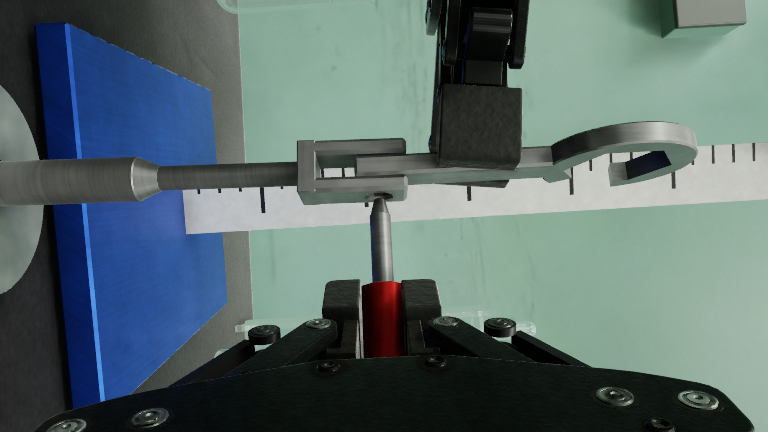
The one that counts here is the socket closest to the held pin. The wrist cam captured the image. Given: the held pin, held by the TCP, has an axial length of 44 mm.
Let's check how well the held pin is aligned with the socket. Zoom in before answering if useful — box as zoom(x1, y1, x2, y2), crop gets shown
zoom(300, 180, 460, 340)
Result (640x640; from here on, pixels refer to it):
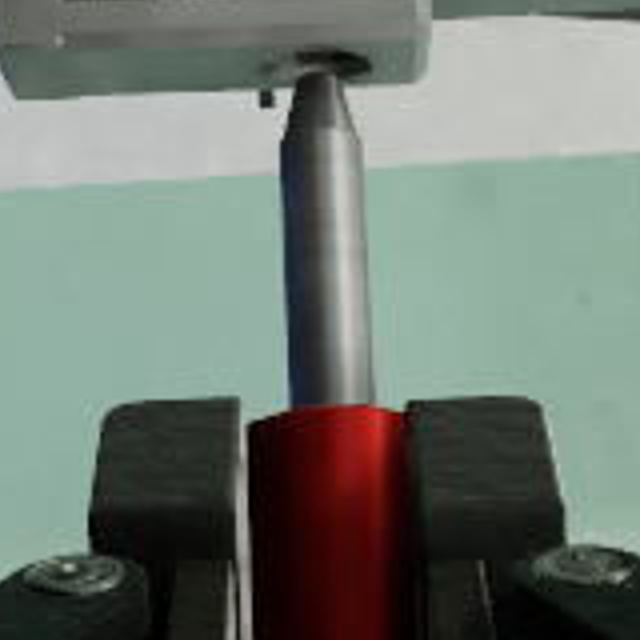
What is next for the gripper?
Swing the held pin's tail end 6° to the far side, pivoting on its leading end. Then guide it straight in.
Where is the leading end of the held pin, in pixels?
(317, 77)
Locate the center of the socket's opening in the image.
(314, 64)
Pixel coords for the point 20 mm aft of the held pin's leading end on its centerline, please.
(332, 397)
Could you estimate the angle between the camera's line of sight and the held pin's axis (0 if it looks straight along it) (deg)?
68
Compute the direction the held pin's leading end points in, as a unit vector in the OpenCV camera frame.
[-0.04, -0.94, 0.35]
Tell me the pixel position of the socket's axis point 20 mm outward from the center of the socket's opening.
(325, 392)
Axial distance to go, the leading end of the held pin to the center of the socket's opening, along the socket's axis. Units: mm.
0.7 mm
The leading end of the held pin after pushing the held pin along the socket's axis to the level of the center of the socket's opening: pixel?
(317, 66)
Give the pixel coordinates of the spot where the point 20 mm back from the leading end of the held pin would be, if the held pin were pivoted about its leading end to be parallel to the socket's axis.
(328, 405)
